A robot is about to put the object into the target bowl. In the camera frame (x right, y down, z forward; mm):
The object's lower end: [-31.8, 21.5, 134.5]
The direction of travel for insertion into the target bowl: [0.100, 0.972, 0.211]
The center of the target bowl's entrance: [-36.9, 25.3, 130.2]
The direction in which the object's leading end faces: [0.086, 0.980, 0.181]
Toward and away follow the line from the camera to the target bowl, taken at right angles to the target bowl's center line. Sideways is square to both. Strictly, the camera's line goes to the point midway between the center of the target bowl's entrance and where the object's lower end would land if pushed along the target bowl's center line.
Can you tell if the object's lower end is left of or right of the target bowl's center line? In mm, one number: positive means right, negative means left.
7

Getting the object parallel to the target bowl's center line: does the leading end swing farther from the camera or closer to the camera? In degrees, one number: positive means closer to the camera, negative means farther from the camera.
-1.4

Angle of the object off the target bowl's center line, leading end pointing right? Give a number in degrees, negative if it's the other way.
-1.3

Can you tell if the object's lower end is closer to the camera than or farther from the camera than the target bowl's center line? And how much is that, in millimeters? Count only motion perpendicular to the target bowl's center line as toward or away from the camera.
farther, 3 mm
